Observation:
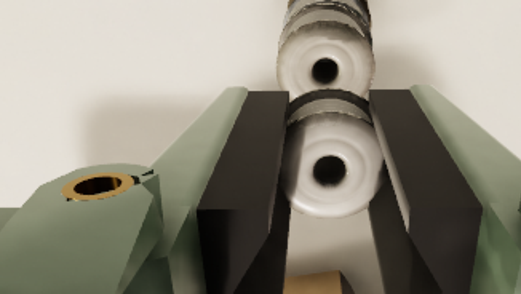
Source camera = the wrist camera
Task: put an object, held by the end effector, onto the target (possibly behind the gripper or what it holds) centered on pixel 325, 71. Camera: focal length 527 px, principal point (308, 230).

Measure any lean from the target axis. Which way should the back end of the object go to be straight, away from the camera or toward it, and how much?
Away from the camera, 4 degrees.
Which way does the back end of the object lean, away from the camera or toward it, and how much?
Toward the camera, 4 degrees.
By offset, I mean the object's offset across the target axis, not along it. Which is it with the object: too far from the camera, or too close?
Too far from the camera, 4.2 mm.
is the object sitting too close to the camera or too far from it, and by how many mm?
too far from the camera, 4.2 mm
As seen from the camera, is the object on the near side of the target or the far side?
far
